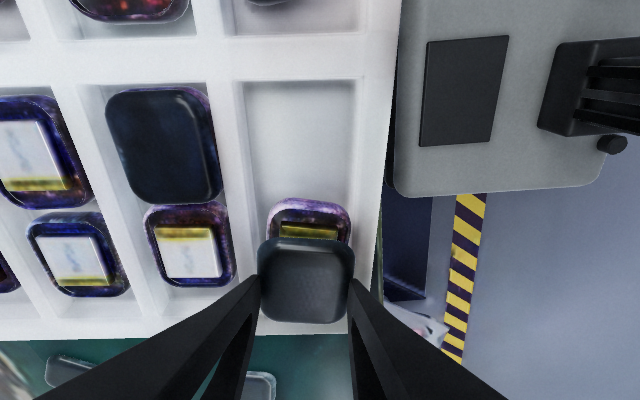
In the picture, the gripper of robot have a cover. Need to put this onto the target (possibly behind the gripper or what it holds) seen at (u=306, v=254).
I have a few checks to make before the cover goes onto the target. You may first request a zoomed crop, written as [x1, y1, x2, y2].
[240, 200, 380, 340]
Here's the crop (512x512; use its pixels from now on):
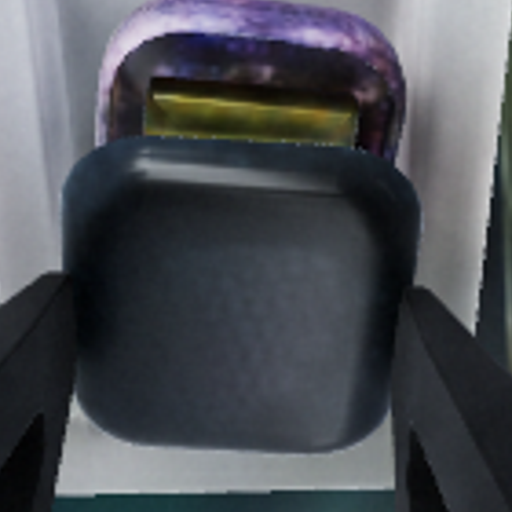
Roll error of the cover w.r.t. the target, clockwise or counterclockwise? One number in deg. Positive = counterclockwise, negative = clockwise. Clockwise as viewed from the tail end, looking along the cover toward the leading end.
+3
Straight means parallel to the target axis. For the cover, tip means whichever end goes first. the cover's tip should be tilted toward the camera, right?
no
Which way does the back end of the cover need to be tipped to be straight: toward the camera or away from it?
The back end needs to be tipped toward the camera.
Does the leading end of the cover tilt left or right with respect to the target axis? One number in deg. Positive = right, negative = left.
0
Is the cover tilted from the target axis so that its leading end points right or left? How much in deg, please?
0 degrees
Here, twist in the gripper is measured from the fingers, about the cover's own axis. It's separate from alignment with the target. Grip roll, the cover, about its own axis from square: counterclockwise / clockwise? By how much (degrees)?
clockwise, 1 degree
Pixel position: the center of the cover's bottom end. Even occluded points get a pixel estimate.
(237, 303)
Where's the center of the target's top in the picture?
(243, 197)
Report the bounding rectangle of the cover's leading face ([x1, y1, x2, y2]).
[53, 128, 435, 446]
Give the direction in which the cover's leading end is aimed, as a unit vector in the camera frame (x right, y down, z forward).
[0.01, -0.50, 0.87]
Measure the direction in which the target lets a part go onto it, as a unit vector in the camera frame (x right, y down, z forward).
[0.00, -0.44, 0.90]
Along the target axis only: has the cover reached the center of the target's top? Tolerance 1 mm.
no
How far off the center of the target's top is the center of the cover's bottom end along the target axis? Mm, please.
19.4 mm
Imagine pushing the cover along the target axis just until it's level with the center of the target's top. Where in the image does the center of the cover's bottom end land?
(244, 198)
